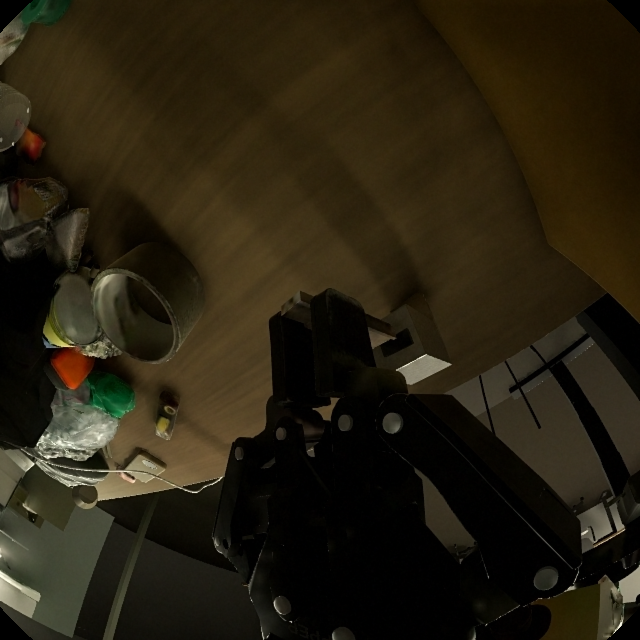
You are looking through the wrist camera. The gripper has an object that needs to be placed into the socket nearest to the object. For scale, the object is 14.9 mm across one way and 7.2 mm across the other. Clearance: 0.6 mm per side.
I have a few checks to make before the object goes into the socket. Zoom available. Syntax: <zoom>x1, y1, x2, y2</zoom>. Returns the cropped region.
<zoom>310, 260, 490, 440</zoom>
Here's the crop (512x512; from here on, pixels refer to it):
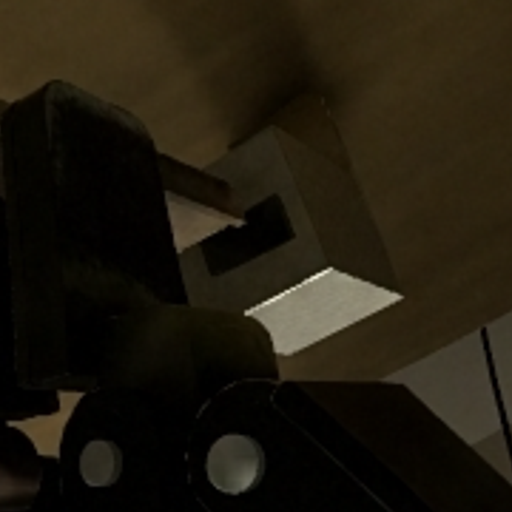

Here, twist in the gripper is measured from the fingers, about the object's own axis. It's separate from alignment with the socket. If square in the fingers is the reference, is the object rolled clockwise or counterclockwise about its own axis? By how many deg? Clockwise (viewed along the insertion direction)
Counterclockwise, 1°

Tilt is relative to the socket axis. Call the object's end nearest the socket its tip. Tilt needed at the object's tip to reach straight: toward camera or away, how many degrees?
Away, 7°

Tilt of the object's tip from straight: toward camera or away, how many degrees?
Toward, 7°

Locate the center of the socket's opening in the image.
[245, 237]

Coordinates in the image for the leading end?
[206, 222]

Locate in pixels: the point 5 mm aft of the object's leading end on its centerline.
[188, 215]

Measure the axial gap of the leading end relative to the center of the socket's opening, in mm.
13 mm

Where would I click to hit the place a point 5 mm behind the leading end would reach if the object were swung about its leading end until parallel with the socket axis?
[190, 216]

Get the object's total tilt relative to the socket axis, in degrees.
7°
